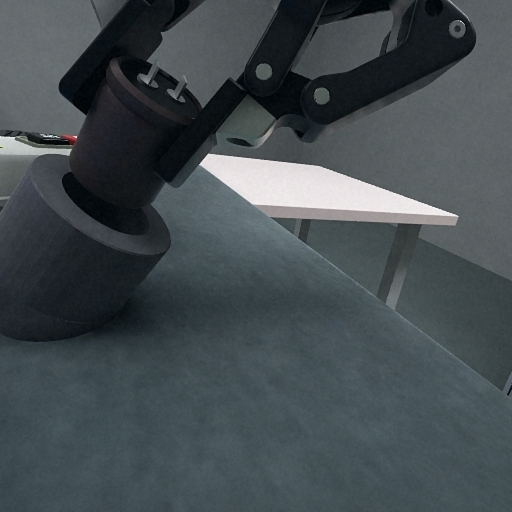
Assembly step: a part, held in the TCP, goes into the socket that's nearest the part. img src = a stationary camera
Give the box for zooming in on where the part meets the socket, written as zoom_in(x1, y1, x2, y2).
zoom_in(30, 0, 300, 270)
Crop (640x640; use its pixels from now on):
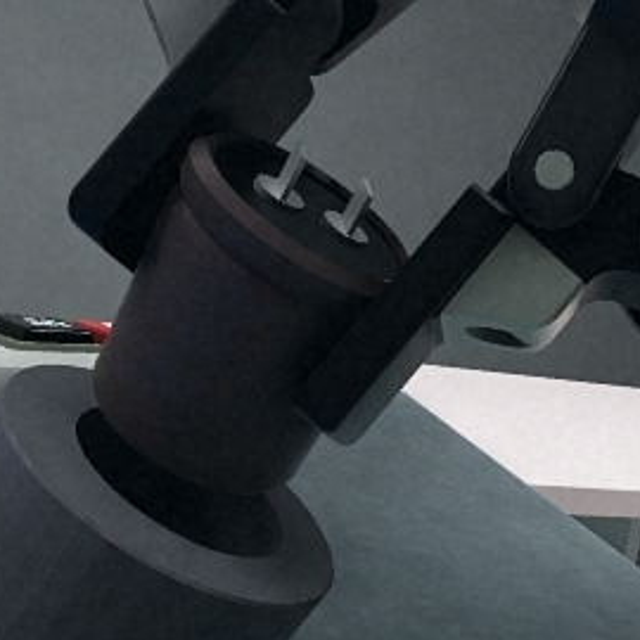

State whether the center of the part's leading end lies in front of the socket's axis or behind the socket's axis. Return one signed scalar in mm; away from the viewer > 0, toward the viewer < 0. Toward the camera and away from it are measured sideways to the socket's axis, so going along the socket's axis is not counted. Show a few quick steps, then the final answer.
Leading end at (200, 421), socket at (187, 481)
Gap along the axis ≈ 7.5 mm
Pushed straight in, it lands at (175, 457)
Its miss has a component of 13.6 px away from the viewer
Scale that way ≈ 2.59 px/mm
Offset = 13.6 / 2.59 = 5.3 mm
Answer: +5.3

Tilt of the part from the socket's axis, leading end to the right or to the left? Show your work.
Leading end at (200, 421)
30 mm back along its center line: (285, 263)
If it were straight, that would be at (309, 265)
The difference has a component of 20.0 px to the left
At about 7.6 px/mm, that's 20.0 / 7.6 = 2.6 mm
Its rear end leans asin(2.6 / 30) = 5° that way, so its leading end points to the right
Answer: Right

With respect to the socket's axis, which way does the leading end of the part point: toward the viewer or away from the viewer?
Away
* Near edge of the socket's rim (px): (158, 524)
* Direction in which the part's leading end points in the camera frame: [-0.59, 0.64, 0.50]
